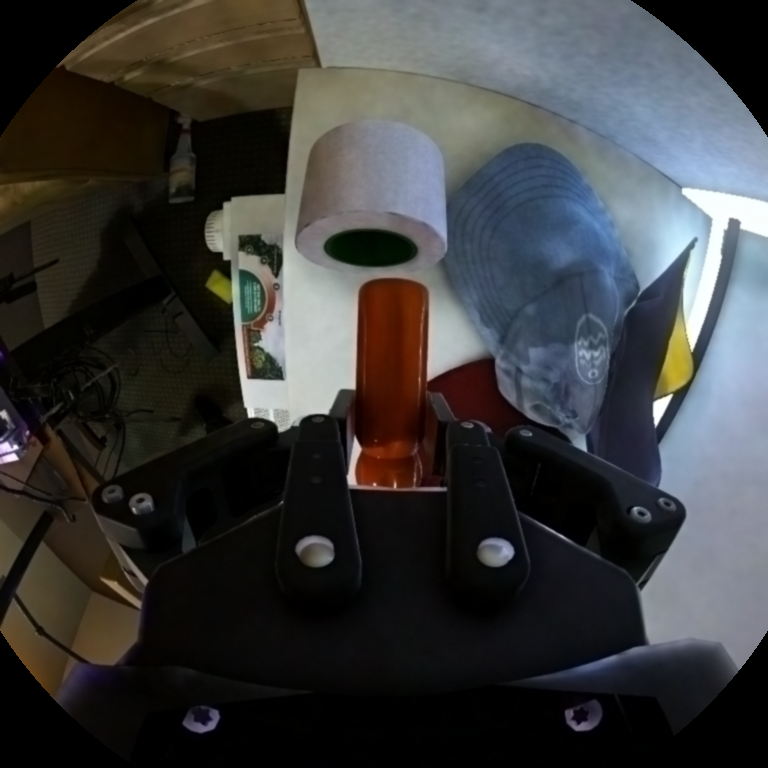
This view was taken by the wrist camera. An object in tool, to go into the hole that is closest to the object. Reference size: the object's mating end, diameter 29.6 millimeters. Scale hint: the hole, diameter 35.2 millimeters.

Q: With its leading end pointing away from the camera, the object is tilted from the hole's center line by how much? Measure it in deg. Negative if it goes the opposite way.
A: -6
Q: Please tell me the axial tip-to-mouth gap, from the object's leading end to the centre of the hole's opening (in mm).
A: 13.5 mm
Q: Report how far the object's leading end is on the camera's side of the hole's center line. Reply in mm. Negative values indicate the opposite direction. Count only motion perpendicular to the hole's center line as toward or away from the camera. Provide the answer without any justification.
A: -3.5
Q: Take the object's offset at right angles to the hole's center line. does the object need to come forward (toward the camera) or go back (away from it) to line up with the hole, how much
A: forward, 3.5 mm
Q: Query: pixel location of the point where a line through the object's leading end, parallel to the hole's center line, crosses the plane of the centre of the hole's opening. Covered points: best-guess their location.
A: (394, 254)
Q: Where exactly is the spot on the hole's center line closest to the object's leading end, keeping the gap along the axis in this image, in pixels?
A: (369, 280)
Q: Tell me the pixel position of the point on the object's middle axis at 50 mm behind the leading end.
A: (390, 402)
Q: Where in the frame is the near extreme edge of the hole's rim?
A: (369, 231)
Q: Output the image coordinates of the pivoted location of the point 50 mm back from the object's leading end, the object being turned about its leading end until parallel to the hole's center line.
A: (390, 404)
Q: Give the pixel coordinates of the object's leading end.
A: (394, 283)
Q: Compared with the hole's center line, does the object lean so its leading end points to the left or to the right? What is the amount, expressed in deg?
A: Left, 1 degree
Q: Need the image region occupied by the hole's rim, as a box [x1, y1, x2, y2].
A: [328, 231, 412, 265]
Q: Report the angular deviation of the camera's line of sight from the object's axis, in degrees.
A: 77 degrees
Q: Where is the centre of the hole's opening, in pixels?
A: (370, 250)
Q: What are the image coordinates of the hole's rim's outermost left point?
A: (328, 249)
